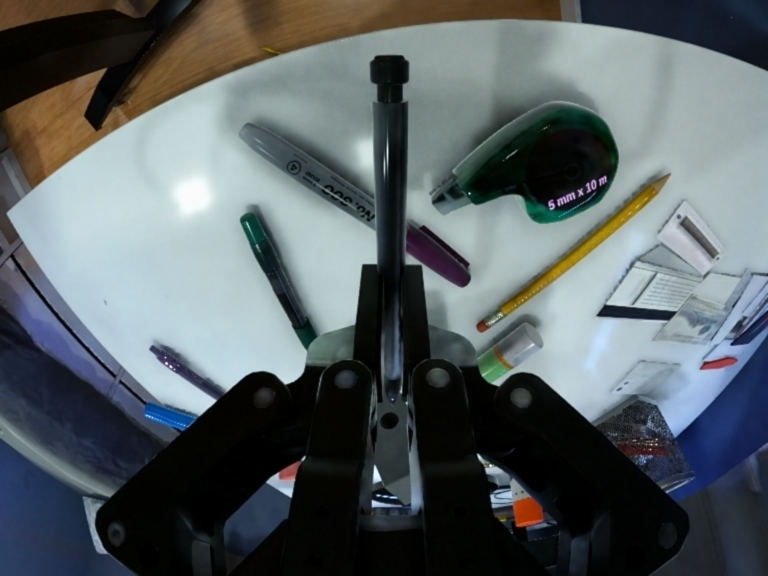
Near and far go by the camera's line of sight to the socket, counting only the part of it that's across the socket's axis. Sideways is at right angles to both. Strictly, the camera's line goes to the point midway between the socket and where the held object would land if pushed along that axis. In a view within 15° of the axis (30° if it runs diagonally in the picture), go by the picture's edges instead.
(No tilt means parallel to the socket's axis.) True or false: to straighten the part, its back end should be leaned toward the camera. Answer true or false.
false

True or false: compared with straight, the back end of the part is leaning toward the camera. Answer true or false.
true

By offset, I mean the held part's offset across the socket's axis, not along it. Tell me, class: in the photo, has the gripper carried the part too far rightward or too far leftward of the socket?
It has carried it too far rightward.

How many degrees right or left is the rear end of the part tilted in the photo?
13° right.

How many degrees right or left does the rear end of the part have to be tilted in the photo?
13° left.

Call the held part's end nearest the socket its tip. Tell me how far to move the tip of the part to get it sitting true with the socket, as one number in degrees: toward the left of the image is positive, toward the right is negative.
-13°

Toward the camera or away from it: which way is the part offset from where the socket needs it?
Away

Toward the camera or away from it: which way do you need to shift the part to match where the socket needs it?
Toward

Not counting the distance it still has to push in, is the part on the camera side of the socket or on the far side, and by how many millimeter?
On the far side, 1.2 mm.
